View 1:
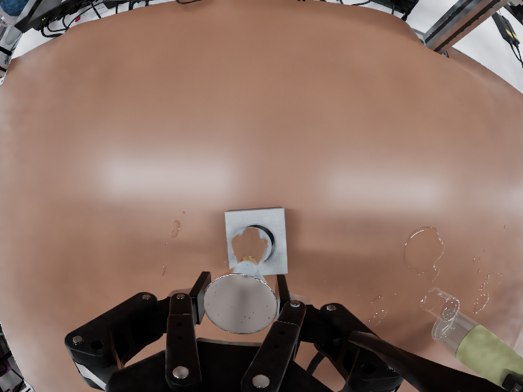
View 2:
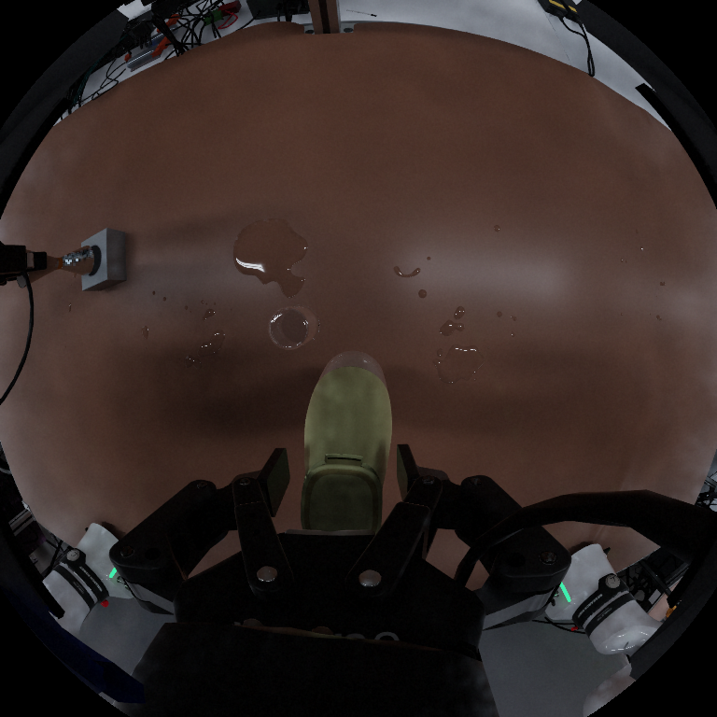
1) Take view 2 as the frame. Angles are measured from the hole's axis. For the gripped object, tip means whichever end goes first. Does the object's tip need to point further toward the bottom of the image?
Yes

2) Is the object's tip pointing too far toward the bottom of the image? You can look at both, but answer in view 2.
No

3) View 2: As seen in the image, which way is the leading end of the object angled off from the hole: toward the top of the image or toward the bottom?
top

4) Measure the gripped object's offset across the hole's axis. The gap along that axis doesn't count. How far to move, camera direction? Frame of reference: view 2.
4 mm toward the camera.
